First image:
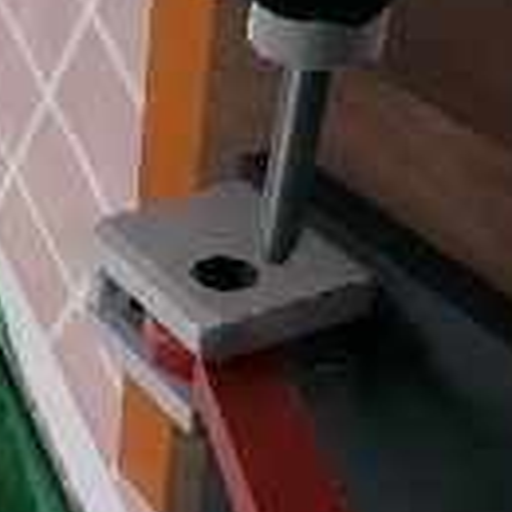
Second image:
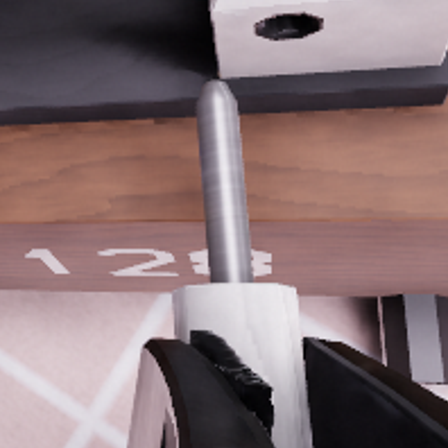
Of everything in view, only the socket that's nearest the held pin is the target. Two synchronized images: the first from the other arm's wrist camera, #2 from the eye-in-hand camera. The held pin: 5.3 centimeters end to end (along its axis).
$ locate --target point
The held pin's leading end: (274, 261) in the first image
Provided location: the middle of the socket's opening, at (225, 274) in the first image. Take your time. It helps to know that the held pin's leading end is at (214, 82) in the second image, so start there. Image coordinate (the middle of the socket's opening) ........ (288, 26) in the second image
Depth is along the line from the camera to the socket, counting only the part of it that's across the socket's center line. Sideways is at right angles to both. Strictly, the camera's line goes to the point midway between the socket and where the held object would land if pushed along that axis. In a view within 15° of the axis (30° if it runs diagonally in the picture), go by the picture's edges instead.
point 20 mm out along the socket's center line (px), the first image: (242, 131)
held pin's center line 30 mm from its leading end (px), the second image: (235, 321)
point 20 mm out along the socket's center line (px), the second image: (297, 177)
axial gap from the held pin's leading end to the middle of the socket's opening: 7.2 mm
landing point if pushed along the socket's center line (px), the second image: (212, 31)
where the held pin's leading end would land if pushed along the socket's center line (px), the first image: (267, 311)

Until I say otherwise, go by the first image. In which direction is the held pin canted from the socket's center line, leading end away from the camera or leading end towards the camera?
towards

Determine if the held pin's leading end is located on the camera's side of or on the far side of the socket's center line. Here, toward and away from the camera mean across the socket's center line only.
camera's side

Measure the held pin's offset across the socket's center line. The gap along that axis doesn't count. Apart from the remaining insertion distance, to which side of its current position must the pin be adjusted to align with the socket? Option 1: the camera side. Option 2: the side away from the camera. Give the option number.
2

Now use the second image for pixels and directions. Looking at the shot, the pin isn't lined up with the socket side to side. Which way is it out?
Left
